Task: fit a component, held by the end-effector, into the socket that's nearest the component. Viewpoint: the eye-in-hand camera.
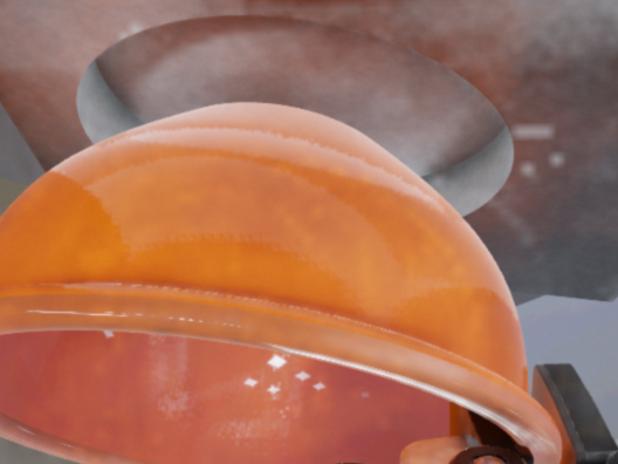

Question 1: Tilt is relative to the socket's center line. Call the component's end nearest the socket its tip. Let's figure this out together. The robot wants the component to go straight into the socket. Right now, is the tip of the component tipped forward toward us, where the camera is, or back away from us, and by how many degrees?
Back away from us, 4 degrees.
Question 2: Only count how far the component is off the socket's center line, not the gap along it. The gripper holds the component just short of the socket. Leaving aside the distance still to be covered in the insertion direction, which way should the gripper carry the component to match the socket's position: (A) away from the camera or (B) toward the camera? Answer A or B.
B
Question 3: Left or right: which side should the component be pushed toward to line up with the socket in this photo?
right
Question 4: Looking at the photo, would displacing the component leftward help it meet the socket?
No
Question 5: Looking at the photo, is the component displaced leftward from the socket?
Yes
